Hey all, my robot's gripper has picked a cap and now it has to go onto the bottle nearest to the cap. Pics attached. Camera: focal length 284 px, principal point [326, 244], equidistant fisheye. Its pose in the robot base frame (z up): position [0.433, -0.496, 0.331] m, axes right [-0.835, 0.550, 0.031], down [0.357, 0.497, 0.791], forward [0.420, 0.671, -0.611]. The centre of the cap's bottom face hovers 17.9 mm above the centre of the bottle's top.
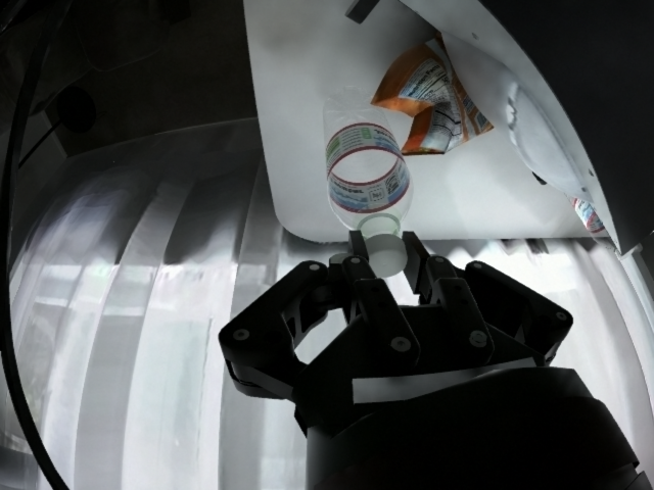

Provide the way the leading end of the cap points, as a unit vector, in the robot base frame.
[0.03, 0.10, -0.99]
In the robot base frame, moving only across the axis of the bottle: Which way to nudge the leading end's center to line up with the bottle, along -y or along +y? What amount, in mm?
2.4 mm +y
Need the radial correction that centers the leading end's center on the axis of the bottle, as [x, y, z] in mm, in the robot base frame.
[0.5, 2.4, 0.0]
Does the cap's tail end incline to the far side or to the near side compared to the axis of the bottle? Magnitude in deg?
6° to the near side
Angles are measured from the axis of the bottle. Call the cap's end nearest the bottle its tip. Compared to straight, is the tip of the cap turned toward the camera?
No
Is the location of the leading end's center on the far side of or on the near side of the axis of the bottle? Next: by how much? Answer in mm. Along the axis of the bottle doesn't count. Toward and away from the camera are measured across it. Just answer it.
2.5 mm to the near side
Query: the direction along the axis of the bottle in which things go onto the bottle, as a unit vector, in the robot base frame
[0.00, 0.00, -1.00]
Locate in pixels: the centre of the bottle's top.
[378, 229]
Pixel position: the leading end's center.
[382, 250]
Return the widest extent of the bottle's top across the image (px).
44
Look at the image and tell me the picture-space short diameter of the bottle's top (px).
28
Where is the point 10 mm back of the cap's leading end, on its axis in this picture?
[384, 263]
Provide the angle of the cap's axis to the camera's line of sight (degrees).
49
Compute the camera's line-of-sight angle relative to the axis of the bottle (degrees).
50
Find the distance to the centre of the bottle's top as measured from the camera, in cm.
18.1 cm
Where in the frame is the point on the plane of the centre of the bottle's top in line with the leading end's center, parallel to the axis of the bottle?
[377, 227]
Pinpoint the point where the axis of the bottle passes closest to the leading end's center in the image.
[383, 252]
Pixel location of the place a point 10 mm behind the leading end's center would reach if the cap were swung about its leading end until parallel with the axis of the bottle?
[384, 264]
